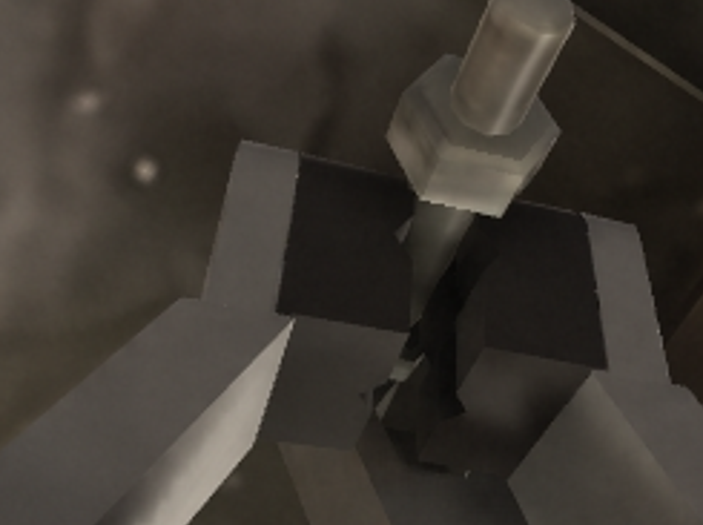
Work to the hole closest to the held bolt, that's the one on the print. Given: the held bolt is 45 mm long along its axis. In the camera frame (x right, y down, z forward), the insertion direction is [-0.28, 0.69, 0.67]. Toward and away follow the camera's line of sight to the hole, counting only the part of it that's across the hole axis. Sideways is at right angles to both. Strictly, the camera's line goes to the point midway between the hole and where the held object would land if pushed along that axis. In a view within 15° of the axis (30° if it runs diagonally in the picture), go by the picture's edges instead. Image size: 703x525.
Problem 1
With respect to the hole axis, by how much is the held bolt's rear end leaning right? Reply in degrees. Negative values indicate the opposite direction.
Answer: 1
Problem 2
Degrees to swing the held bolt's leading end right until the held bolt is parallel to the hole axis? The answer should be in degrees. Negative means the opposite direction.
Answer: 1
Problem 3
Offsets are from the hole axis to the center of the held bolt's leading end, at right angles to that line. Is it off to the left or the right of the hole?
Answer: left
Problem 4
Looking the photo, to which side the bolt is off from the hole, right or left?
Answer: Left
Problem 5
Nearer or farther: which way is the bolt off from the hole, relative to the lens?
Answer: Farther
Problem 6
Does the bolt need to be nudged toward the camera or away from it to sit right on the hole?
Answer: Toward it
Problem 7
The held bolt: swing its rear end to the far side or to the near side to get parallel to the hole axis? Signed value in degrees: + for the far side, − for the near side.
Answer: 3
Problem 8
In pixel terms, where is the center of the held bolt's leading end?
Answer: [376, 329]
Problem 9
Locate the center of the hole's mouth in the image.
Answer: [437, 419]
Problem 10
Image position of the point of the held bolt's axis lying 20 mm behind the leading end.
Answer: [432, 214]
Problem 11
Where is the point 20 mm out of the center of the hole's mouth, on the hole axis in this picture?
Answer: [501, 313]
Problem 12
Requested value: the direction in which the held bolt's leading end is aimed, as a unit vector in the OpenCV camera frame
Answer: [-0.29, 0.65, 0.71]
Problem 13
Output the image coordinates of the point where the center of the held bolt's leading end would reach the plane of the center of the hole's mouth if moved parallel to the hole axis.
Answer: [359, 365]
